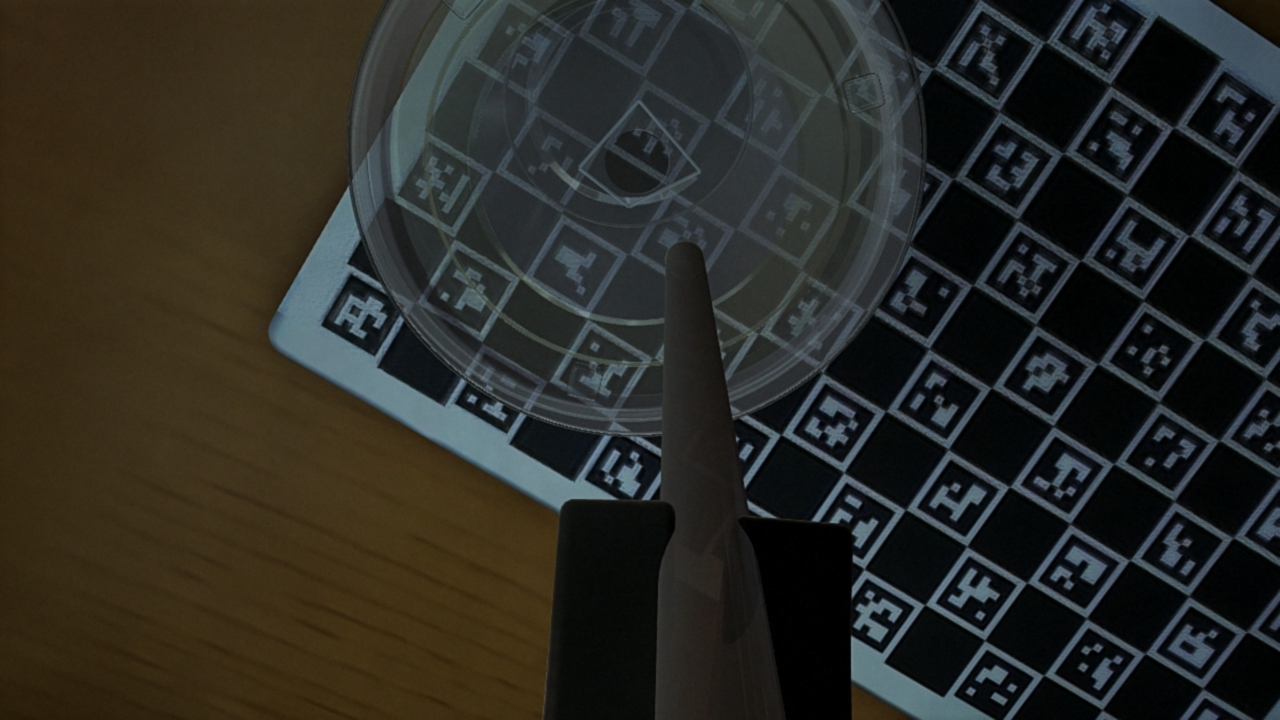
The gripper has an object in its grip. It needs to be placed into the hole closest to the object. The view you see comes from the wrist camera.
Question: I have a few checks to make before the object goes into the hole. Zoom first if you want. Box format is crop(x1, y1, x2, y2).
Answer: crop(470, 80, 800, 410)
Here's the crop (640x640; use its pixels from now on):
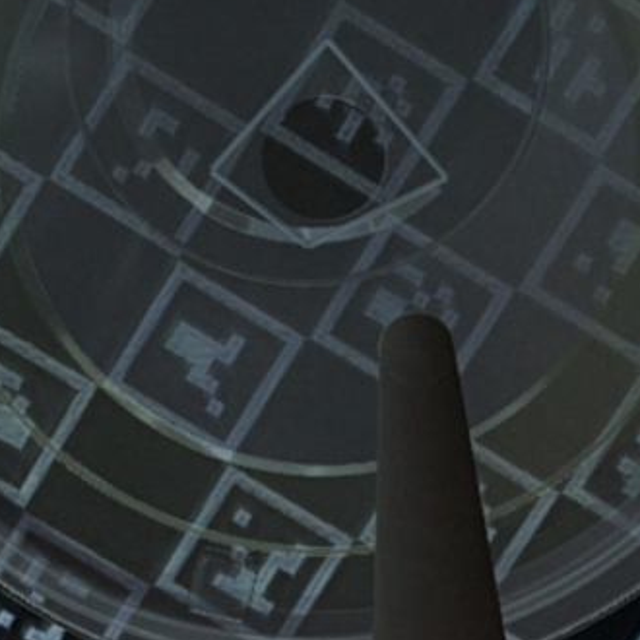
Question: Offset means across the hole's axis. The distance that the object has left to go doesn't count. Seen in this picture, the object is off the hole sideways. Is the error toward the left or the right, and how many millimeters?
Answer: Toward the right, 6.6 mm
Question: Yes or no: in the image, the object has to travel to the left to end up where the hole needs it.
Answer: Yes
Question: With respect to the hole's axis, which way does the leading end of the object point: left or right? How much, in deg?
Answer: 1 deg right
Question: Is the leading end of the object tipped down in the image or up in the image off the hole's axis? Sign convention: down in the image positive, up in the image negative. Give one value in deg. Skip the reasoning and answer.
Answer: 4
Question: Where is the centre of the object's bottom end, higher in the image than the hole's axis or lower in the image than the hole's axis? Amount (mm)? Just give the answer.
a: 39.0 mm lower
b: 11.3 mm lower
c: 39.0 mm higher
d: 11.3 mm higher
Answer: b
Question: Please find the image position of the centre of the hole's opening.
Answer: (335, 148)
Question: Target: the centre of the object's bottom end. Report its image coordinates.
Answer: (416, 349)
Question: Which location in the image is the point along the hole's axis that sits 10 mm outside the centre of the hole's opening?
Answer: (335, 163)
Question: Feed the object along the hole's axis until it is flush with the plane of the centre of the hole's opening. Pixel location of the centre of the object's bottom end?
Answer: (408, 273)
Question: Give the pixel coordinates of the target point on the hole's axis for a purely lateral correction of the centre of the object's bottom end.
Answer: (333, 206)
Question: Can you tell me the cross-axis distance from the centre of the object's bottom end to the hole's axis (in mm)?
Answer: 13.1
